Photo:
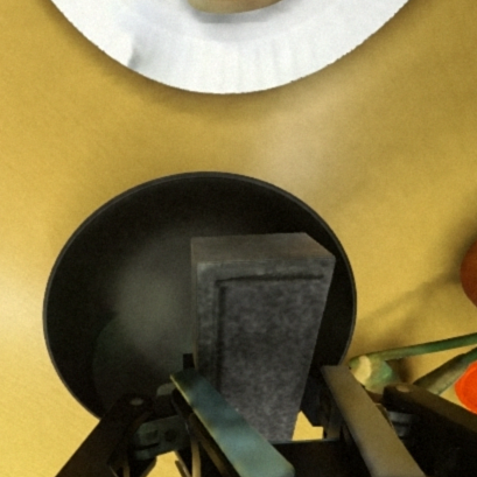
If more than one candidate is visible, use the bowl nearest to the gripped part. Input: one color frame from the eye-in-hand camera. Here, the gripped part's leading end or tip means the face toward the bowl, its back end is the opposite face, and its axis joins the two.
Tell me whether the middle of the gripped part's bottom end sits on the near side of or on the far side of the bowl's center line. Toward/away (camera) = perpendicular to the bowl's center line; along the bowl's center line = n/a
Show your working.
Leading end at [238, 349], bowl at [199, 341]
Gap along the axis ≈ 6.6 mm
Pushed straight in, it lands at [236, 343]
Its miss has a component of 9.9 px to the far side
Scale that way ≈ 1.51 px/mm
Offset = 9.9 / 1.51 = 6.6 mm
Answer: Far side

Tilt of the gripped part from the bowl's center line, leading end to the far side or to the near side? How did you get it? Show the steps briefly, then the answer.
If it were straight, the gripped part would be seen about 36° from end-on
It's seen about 39° from end-on
Its back end leans 39 - 36 = 3° to the far side, so its leading end points to the near side
Answer: Near side

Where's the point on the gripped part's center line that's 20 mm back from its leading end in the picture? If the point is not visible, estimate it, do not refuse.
[246, 374]

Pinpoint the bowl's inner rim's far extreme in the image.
[226, 441]

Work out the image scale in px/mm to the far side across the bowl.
1.5
